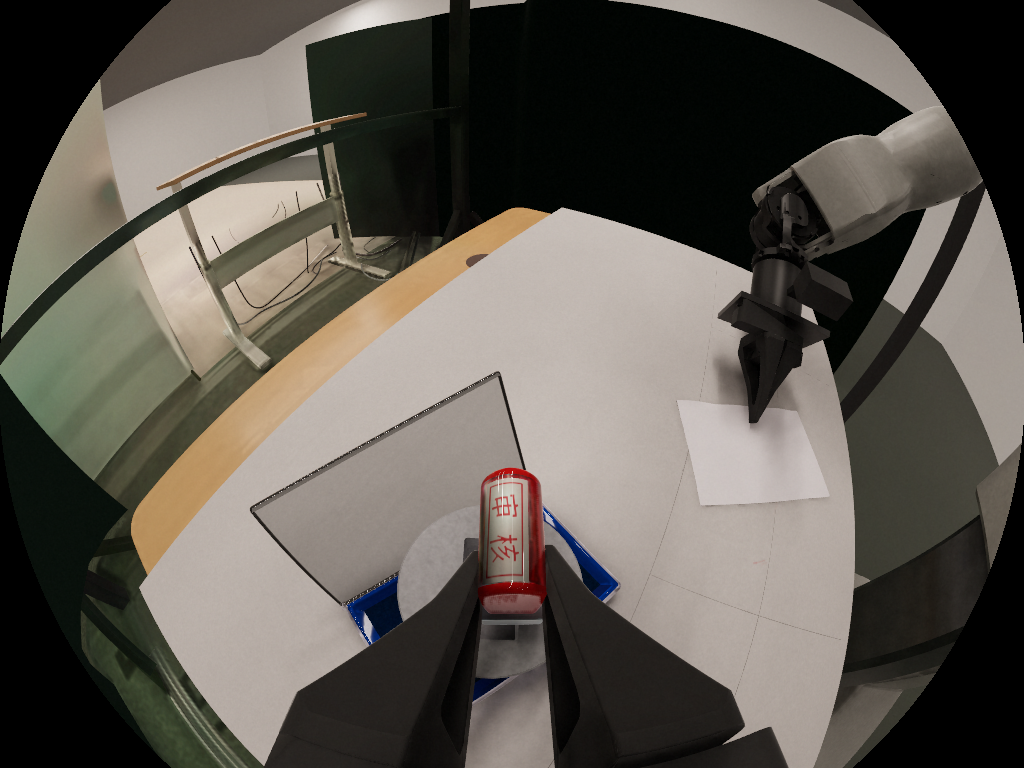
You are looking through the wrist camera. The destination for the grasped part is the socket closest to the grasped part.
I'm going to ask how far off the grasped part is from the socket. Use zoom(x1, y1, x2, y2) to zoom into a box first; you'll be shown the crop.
zoom(380, 480, 600, 700)
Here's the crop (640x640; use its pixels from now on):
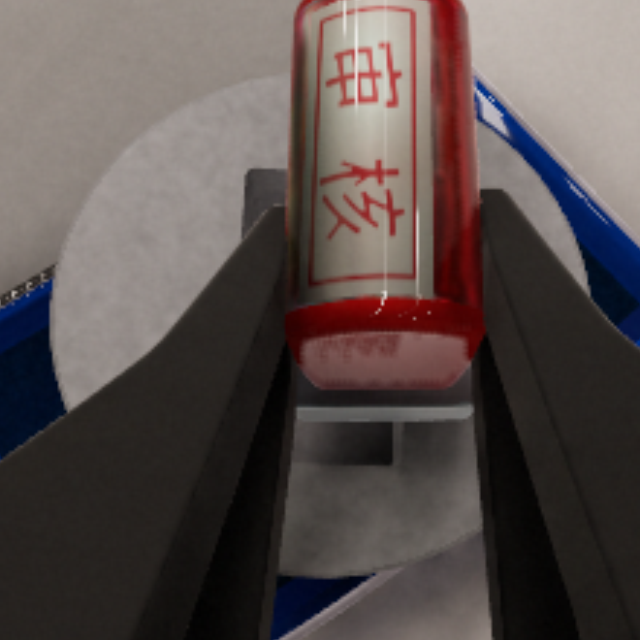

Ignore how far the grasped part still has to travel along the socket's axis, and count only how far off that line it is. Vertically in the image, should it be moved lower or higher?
Lower

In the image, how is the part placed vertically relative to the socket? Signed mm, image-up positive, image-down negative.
+5.6 mm

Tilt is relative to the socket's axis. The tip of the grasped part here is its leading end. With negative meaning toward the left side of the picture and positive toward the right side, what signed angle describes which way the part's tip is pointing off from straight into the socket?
+2°

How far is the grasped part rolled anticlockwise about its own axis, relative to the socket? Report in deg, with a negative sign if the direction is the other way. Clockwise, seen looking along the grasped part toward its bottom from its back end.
1

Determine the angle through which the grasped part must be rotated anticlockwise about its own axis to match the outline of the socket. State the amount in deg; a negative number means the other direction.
-1

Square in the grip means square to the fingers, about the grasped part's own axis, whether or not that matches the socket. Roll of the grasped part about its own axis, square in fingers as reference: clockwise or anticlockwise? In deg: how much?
Anticlockwise, 1°

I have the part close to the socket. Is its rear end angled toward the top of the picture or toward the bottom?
Top

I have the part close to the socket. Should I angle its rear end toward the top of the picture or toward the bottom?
Bottom
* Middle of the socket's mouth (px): [319, 314]
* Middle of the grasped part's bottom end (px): [381, 268]
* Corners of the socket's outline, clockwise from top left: [246, 167], [404, 173], [402, 466], [227, 458]
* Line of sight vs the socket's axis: 10°
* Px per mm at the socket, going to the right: 6.9

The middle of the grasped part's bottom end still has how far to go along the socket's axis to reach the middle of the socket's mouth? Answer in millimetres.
Unclear when looking along the axis: roughly 0 to 13 mm. A look from the side would settle it.
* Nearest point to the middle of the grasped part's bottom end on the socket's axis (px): [318, 304]
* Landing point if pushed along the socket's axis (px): [379, 279]
